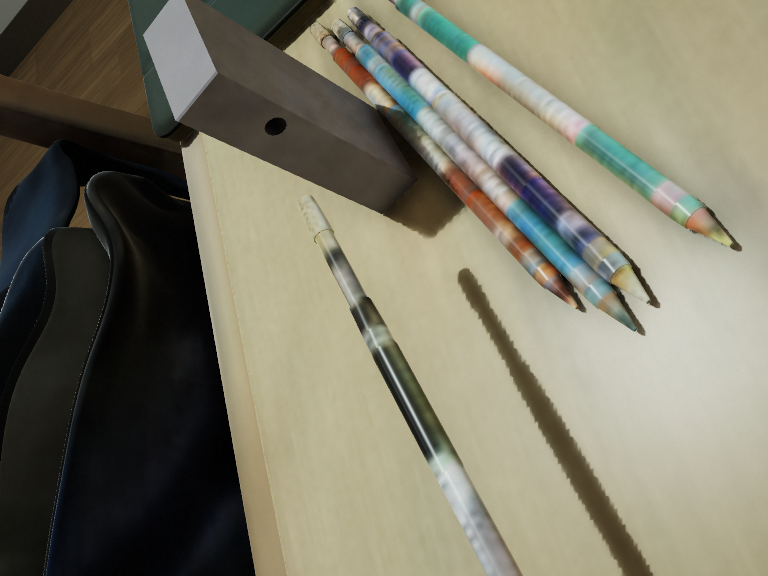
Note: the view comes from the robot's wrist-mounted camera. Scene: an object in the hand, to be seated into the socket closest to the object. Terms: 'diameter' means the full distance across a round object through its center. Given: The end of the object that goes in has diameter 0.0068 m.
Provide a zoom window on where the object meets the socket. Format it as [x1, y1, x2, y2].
[200, 80, 380, 260]
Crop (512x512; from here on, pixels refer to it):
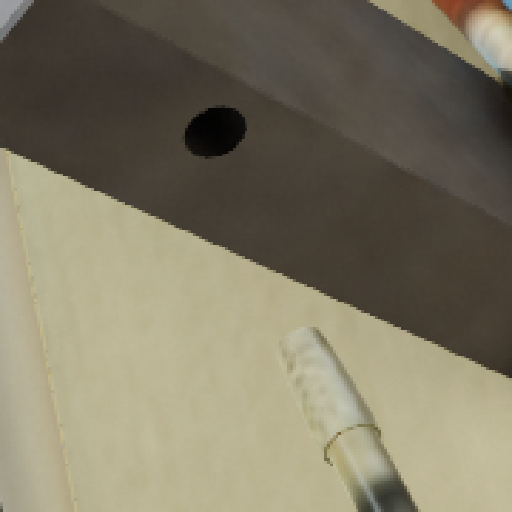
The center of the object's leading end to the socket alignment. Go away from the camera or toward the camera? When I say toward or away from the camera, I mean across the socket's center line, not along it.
Toward
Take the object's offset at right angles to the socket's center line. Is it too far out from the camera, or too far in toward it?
Too far out from the camera, 6.9 mm.
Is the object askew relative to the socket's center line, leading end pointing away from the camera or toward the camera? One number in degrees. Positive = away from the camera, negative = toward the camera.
-3
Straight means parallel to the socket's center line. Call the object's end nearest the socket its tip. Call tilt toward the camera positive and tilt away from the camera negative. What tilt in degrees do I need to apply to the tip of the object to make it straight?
-3°
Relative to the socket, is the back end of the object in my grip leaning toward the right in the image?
Yes
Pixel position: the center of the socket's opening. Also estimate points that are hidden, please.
(215, 132)
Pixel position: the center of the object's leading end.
(297, 341)
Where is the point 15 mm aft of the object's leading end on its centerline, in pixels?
(351, 442)
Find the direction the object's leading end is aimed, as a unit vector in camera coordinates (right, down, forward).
[-0.43, -0.77, 0.47]
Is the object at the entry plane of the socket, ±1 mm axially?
No
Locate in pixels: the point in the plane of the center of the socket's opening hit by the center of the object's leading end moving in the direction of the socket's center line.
(220, 179)
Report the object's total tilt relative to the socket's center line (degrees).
4 degrees
